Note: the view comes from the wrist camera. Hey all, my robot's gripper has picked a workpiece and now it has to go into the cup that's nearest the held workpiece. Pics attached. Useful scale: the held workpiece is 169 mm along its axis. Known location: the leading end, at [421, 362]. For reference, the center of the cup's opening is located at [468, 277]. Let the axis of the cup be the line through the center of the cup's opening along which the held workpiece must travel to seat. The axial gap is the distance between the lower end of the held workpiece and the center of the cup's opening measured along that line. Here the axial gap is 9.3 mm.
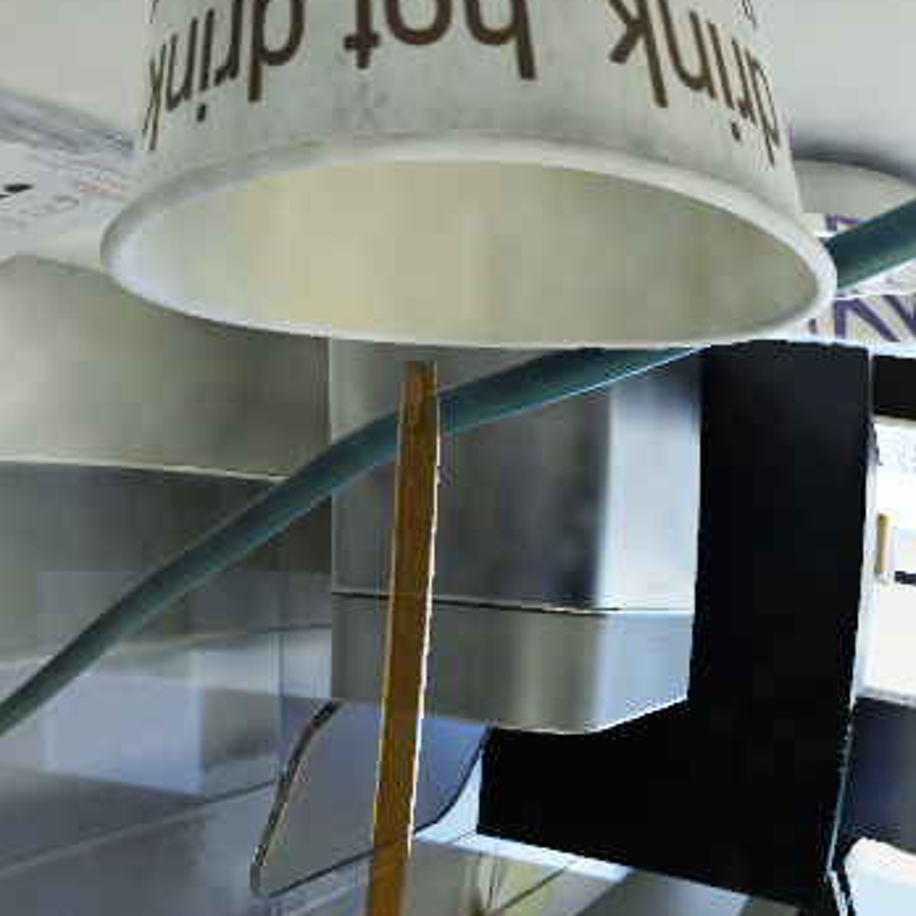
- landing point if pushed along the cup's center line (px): [420, 298]

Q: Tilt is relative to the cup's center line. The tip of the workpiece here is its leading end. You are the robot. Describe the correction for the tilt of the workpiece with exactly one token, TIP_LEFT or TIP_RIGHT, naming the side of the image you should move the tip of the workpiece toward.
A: TIP_LEFT

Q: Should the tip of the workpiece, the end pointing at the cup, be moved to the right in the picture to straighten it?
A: No

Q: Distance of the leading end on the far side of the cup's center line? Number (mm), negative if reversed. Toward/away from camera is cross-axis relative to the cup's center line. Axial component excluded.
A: 12

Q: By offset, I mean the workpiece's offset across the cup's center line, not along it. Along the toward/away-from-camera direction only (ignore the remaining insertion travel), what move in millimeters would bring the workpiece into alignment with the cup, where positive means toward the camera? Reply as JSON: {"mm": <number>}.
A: {"mm": 12}
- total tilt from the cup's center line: 2.1 deg
